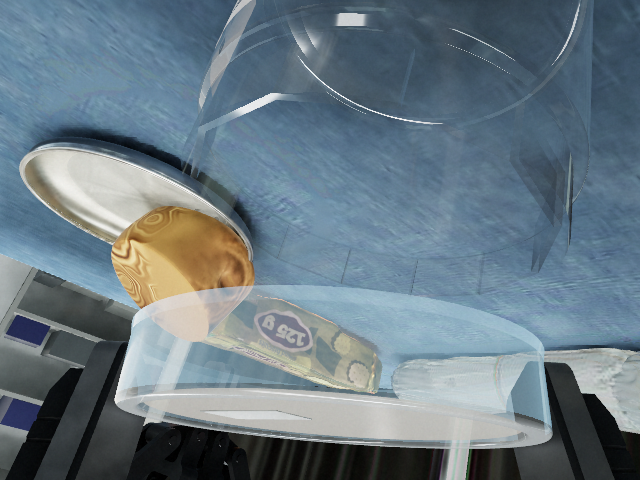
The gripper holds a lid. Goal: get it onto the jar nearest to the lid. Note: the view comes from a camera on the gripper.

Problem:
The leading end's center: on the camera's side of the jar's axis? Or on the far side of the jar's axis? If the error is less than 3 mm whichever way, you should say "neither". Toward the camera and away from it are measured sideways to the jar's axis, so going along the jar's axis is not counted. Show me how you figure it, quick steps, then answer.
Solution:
Leading end at (333,355), jar at (360,225)
Gap along the axis ≈ 25.3 mm
Pushed straight on, it lands at (359,252)
Its miss has a component of 26.9 px away from the camera
Scale that way ≈ 1.95 px/mm
Offset = 26.9 / 1.95 = 13.8 mm
=> far side
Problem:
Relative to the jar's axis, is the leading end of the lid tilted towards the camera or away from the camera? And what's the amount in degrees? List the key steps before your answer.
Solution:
Leading end at (333,355)
10 mm back along its center line: (330,403)
If it were straight, that would be at (321,402)
The difference has a component of 0.1 px towards the camera
At about 0.62 px/mm, that's 0.1 / 0.62 = 0.2 mm
Its back end leans asin(0.2 / 10) = 1° that way, so its leading end points away from the camera
=> 1° away
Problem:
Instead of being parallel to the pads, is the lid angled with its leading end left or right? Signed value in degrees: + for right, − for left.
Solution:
2
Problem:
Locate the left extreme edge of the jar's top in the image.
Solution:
(192,182)
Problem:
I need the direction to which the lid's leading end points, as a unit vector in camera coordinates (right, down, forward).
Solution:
[0.07, -0.89, 0.44]
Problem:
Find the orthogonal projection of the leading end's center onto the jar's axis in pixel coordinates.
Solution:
(330,338)
